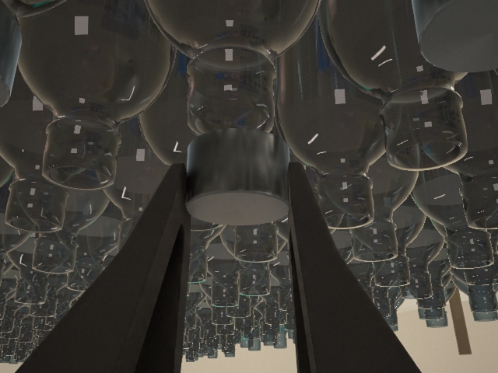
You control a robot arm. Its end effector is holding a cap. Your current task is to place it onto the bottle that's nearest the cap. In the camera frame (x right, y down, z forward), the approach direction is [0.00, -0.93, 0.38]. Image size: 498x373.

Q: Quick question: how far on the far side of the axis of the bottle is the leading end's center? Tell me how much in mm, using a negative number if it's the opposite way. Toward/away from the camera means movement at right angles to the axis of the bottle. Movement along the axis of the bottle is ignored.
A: -0.9

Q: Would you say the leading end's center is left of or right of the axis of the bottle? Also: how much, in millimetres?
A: right, 2.3 mm

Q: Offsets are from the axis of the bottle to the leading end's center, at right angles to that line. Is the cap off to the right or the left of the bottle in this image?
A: The right

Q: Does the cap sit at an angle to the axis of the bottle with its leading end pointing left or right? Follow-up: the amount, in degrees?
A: 0 degrees

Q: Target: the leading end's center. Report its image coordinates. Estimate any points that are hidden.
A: (238, 152)

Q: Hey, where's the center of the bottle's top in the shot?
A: (230, 124)

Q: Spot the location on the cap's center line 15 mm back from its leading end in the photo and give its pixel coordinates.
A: (238, 203)

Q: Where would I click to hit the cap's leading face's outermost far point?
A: (238, 172)

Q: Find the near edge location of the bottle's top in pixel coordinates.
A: (230, 101)

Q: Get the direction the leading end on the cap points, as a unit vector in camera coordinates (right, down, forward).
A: [0.00, -0.93, 0.37]

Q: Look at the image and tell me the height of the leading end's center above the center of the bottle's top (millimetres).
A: 9.1 mm

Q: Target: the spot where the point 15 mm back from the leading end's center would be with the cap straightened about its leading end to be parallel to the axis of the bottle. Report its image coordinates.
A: (238, 203)

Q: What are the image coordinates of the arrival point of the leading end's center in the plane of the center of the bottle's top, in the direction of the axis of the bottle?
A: (238, 123)

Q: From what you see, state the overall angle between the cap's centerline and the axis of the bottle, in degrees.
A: 1 degree
